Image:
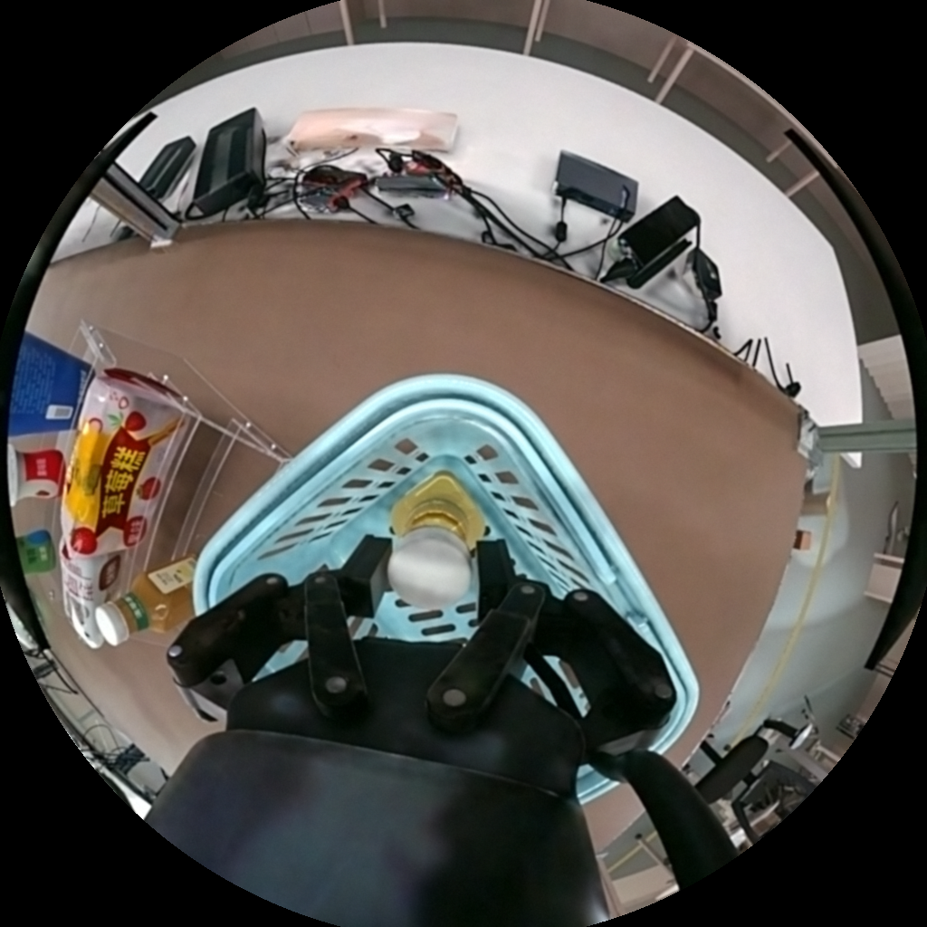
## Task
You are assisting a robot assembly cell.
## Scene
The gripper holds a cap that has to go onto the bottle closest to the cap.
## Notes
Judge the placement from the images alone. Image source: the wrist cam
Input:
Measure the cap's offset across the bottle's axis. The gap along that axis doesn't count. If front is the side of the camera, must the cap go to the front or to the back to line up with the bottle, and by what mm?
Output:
To the front, 5.6 mm.
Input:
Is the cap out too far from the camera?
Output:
Yes
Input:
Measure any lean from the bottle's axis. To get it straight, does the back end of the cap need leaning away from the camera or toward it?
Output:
Toward the camera
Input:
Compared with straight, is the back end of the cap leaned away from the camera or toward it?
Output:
Away from the camera
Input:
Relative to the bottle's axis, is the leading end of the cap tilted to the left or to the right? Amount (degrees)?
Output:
2° right
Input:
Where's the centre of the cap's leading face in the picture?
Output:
(432, 560)
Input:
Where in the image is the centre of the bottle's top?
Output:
(434, 546)
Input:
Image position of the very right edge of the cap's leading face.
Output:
(471, 566)
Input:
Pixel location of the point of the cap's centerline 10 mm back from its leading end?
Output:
(430, 569)
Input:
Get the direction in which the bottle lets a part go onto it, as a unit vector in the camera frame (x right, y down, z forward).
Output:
[-0.05, 0.00, 1.00]
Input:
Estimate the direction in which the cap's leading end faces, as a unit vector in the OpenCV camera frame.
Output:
[0.00, -0.16, 0.99]
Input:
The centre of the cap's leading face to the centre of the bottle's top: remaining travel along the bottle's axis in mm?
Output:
Can't tell exactly from nearly end-on: probably 0 to 17 mm. A side view would settle it.
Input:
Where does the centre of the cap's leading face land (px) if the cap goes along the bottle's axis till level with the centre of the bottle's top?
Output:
(432, 557)
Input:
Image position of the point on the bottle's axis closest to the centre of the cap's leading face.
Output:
(433, 550)
